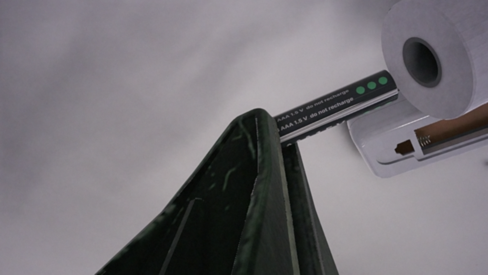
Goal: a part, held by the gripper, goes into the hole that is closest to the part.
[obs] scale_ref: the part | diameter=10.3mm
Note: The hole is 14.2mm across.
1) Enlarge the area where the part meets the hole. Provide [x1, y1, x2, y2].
[268, 0, 488, 220]
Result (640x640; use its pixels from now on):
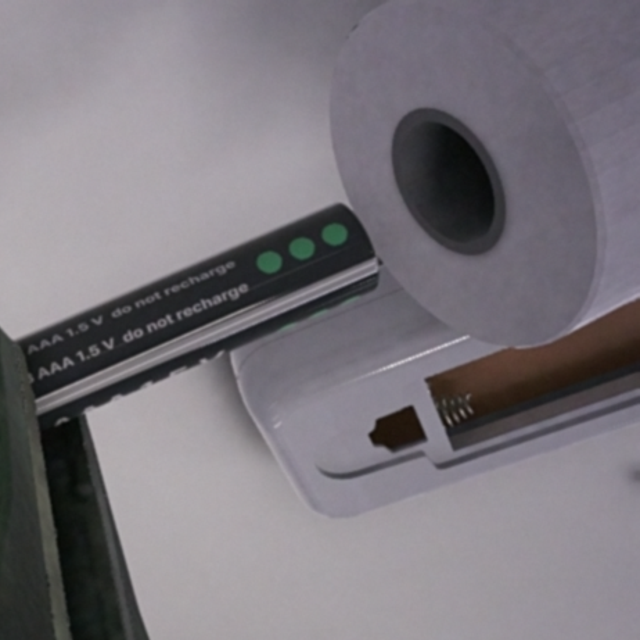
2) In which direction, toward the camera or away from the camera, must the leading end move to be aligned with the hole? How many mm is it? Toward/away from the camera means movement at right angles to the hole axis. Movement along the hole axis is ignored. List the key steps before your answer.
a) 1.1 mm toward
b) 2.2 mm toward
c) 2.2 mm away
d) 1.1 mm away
Leading end at x=358, y=244, hole at x=445, y=183
Gap along the axis ≈ 13.2 mm
Pushed straight in, it lands at x=463, y=191
Its miss has a component of 12.4 px toward the camera
Scale that way ≈ 5.75 px/mm
Offset = 12.4 / 5.75 = 2.2 mm
=> c
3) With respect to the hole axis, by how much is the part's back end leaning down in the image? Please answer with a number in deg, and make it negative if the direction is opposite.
-4
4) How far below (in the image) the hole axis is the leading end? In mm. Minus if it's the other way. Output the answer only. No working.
1.6
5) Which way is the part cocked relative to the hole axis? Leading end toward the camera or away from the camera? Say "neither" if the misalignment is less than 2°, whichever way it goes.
Toward
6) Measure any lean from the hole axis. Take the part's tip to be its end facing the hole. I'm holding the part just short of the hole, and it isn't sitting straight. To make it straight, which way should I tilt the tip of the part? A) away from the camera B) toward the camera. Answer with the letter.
A
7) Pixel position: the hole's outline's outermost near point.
x=483, y=163
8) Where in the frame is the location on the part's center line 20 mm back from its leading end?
x=180, y=320
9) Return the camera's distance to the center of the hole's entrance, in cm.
13.1 cm
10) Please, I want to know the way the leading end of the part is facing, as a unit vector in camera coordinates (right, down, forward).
[0.92, -0.39, -0.08]
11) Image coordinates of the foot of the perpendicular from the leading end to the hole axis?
x=341, y=235
